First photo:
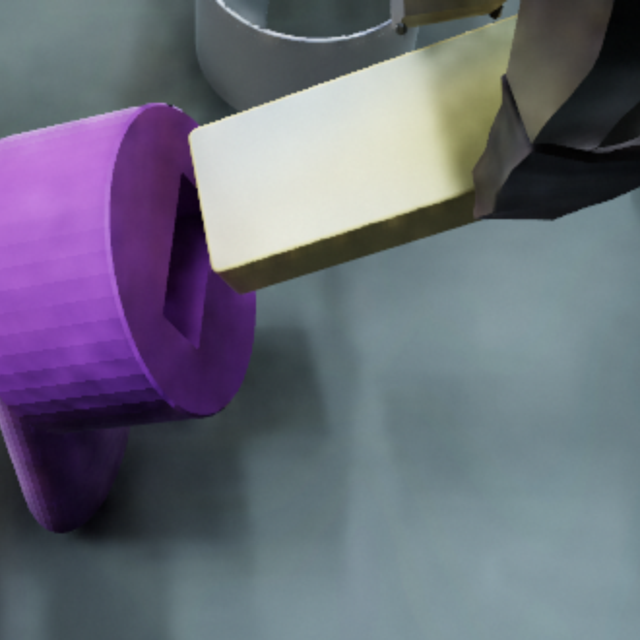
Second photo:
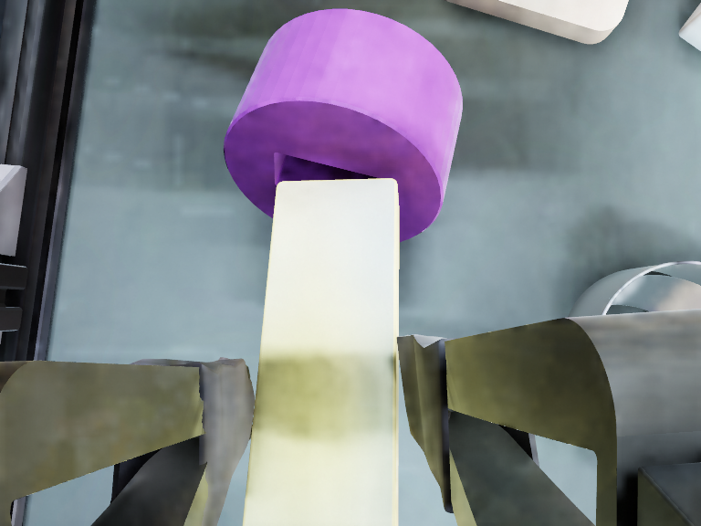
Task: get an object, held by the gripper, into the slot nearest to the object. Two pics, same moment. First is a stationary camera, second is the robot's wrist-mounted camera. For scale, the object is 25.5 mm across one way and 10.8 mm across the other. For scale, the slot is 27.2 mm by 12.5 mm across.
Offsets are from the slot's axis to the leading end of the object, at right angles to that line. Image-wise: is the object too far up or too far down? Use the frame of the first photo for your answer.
Too far up
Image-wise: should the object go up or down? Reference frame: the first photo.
Down
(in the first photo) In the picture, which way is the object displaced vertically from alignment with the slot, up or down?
Up
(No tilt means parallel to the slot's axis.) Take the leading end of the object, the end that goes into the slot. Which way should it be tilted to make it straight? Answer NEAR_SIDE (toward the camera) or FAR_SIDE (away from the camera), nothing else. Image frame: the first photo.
FAR_SIDE
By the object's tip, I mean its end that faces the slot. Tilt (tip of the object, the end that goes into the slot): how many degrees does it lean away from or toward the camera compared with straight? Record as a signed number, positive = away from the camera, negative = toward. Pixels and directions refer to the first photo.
-10°
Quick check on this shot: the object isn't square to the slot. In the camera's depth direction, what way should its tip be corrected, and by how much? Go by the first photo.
Away from the camera, 10°
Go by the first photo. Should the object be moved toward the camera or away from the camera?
away from the camera
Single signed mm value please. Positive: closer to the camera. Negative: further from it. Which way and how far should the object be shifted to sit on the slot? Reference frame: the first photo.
-3.8
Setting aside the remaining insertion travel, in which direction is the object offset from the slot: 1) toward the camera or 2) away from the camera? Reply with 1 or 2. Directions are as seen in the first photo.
1
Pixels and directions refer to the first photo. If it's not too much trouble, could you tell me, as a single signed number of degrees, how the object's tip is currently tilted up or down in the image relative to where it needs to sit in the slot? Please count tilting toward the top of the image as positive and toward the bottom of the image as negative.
-8°
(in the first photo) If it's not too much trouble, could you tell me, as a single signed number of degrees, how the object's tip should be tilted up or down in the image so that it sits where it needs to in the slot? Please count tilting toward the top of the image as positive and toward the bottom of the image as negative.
+8°
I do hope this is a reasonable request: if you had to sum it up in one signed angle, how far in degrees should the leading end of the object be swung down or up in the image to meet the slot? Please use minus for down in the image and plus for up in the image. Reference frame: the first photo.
+8°
